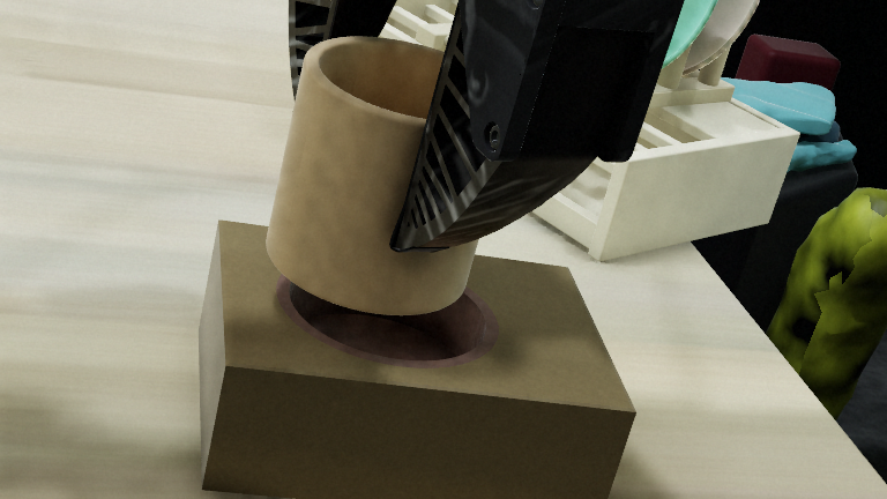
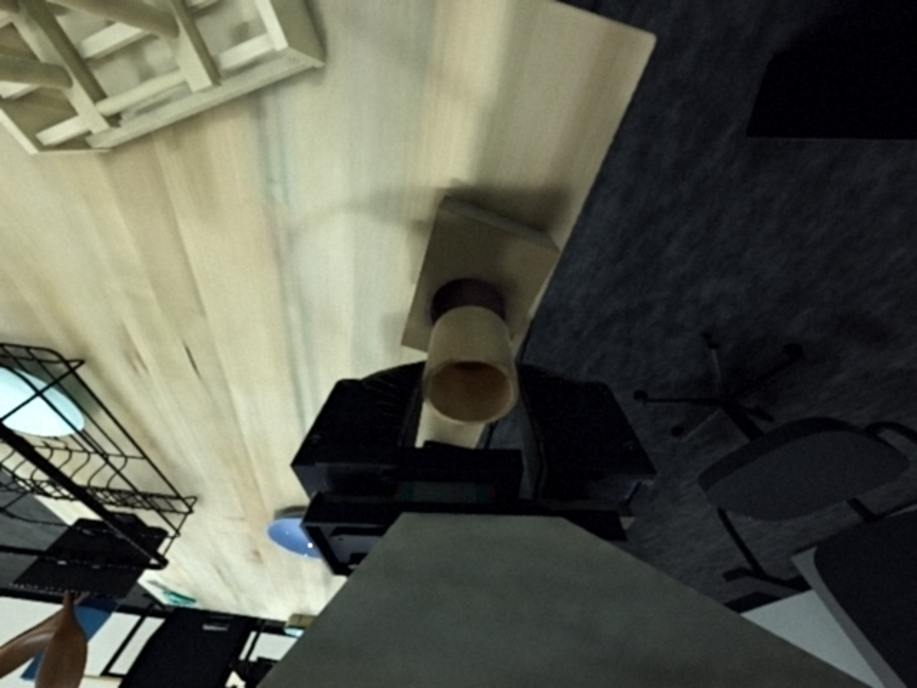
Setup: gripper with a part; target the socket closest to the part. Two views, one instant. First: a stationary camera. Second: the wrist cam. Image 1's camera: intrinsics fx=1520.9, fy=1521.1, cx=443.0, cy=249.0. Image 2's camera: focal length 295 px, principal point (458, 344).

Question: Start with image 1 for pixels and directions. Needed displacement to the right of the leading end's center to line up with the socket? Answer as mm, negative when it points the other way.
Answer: 9
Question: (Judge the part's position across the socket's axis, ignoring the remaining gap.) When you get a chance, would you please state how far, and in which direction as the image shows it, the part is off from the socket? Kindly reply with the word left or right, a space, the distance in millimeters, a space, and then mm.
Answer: left 9 mm
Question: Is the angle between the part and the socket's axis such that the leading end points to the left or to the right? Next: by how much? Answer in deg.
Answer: 1° left
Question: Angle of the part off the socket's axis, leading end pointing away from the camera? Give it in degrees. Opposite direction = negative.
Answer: 1
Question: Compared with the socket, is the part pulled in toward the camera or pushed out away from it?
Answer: Pulled in
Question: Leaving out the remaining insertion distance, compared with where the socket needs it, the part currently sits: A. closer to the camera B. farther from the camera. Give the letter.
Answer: A
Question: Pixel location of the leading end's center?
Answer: (366, 261)
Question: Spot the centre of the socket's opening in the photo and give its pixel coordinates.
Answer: (388, 306)
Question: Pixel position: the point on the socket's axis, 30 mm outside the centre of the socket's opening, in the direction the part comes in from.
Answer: (410, 216)
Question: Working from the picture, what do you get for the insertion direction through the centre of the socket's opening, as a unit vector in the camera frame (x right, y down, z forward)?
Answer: [-0.22, 0.88, 0.43]
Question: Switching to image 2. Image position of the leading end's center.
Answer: (470, 339)
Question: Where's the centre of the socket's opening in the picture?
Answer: (467, 313)
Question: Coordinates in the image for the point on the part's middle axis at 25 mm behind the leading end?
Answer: (470, 360)
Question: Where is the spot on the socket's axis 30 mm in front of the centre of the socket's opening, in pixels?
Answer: (465, 335)
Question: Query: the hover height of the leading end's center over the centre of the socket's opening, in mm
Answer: 17
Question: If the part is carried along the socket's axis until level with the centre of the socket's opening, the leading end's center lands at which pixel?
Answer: (470, 327)
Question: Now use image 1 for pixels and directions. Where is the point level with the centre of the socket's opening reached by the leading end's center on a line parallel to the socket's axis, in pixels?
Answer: (354, 313)
